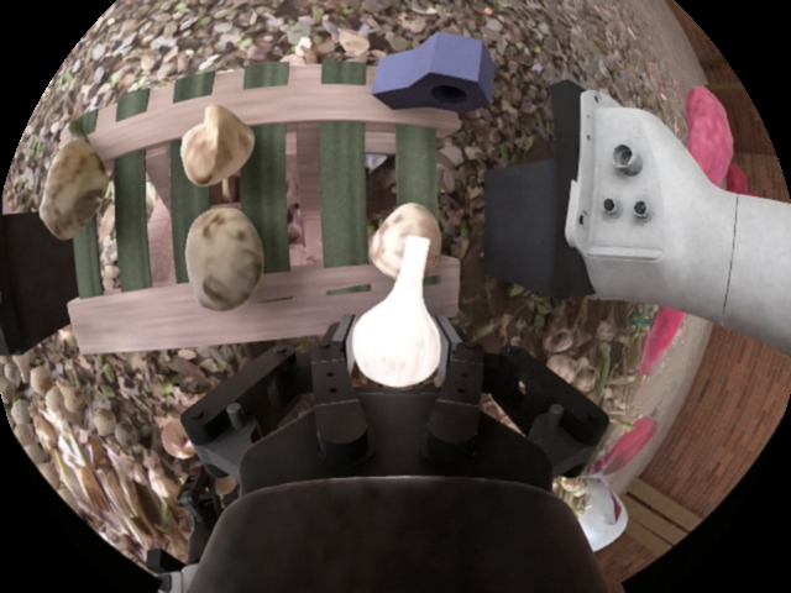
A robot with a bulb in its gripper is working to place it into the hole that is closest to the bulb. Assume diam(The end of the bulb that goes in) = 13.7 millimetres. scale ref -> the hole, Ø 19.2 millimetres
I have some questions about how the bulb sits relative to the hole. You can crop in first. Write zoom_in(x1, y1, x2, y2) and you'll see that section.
zoom_in(290, 30, 640, 380)
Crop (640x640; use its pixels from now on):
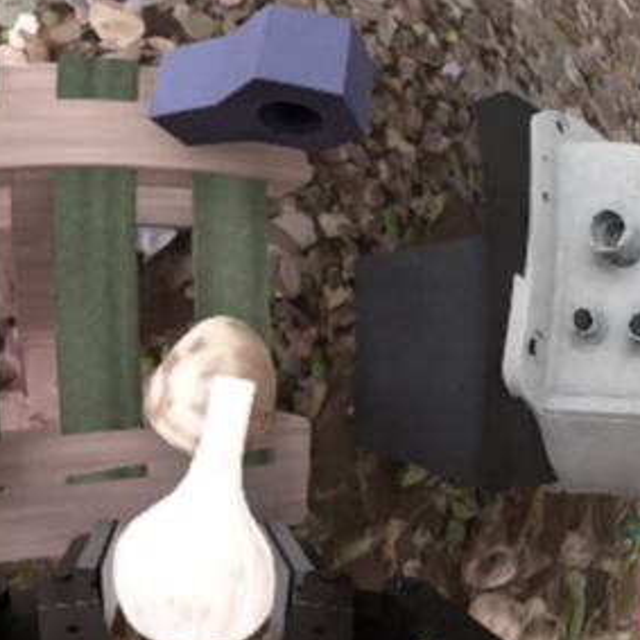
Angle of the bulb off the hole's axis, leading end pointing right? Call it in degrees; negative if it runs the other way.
0
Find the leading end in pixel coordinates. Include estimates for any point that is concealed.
[235, 377]
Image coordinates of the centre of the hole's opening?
[290, 119]
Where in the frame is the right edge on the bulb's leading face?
[256, 382]
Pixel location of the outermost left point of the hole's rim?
[256, 113]
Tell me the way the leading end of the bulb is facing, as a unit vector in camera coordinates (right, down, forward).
[0.19, -0.96, -0.22]
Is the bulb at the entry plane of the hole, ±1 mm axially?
No
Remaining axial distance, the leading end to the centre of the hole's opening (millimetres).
79 mm
